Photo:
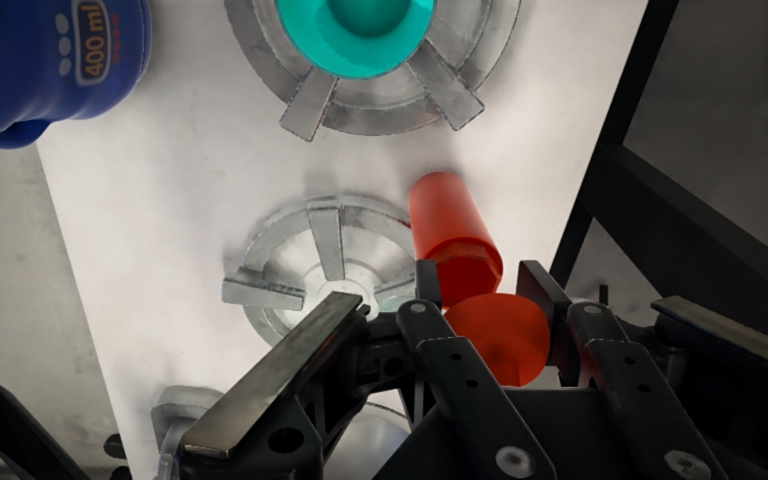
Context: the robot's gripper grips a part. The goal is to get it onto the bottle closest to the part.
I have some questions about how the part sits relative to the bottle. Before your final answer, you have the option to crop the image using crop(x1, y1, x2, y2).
crop(380, 140, 640, 400)
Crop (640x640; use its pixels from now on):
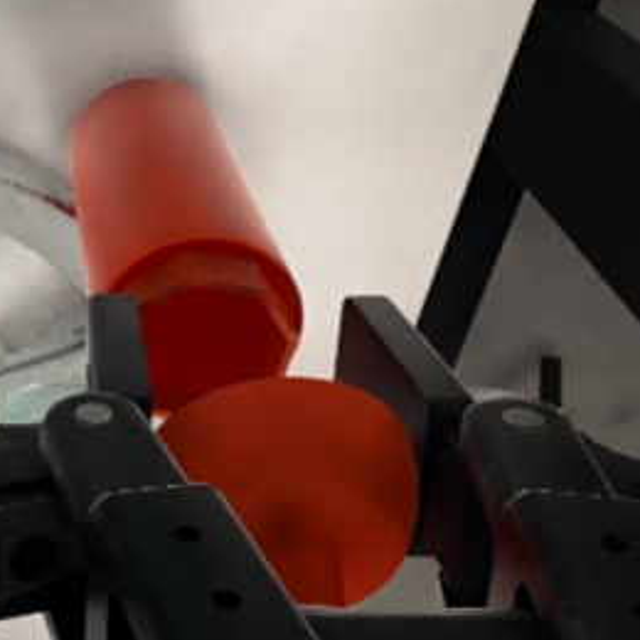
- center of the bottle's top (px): [203, 355]
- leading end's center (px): [269, 473]
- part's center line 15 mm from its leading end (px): [292, 573]
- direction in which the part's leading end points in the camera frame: [0.01, -0.61, 0.79]
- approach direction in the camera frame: [0.04, -0.50, 0.86]
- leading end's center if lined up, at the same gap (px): [234, 509]
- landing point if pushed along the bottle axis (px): [232, 322]
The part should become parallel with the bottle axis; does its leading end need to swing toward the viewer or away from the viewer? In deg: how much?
away, 8°
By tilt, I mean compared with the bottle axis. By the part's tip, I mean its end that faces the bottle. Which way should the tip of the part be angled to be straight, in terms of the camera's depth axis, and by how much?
Away from the camera, 8°
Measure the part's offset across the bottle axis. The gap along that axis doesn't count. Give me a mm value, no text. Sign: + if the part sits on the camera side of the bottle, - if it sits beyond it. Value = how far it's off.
5.1
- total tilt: 8°
